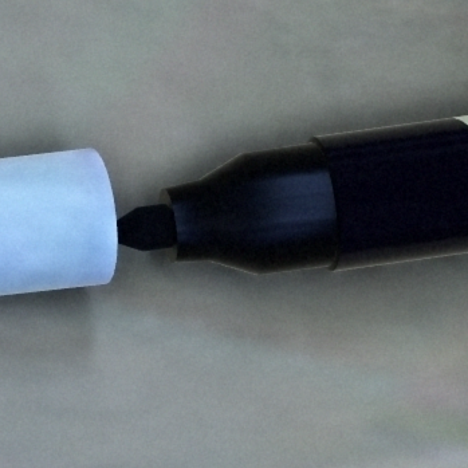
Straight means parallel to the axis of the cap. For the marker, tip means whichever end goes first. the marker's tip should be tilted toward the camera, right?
yes
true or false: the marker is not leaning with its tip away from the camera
false
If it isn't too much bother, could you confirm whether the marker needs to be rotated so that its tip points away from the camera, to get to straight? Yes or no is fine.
No
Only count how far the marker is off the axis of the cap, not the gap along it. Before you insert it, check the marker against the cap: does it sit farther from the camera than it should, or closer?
Farther
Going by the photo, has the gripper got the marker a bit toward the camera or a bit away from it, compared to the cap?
A bit away from the camera, 1 mm.
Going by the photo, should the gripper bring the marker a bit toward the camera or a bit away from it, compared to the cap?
A bit toward the camera, 1 mm.
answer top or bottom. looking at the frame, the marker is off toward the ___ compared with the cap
bottom
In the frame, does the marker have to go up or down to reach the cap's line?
It has to go up in the frame.
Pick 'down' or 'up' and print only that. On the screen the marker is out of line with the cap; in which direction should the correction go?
up
